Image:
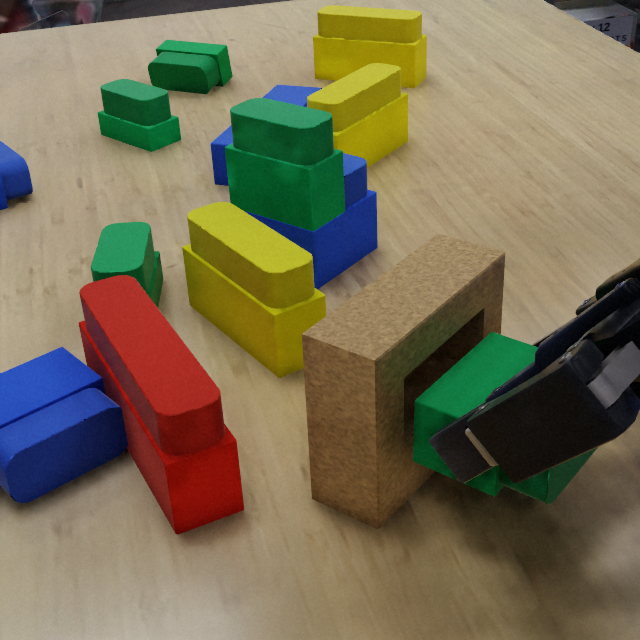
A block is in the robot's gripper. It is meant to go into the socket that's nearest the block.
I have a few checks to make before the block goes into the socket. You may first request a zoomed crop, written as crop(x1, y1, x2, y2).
crop(310, 210, 630, 530)
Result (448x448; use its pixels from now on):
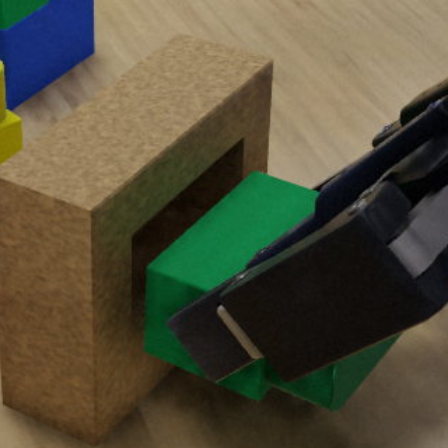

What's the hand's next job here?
Move the block 7 mm toward the top of the picture and 3 mm nearer to the camera. Then slide it straight in.
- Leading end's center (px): (201, 258)
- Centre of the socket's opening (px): (189, 229)
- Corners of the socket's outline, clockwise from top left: (131, 235), (244, 136), (240, 223), (131, 328)
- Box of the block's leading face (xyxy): [143, 169, 255, 353]
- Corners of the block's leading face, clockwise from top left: (146, 266), (255, 169), (249, 251), (143, 353)
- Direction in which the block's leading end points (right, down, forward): [-0.80, -0.30, 0.52]
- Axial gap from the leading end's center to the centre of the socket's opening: 5 mm
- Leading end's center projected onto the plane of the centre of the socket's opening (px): (186, 252)
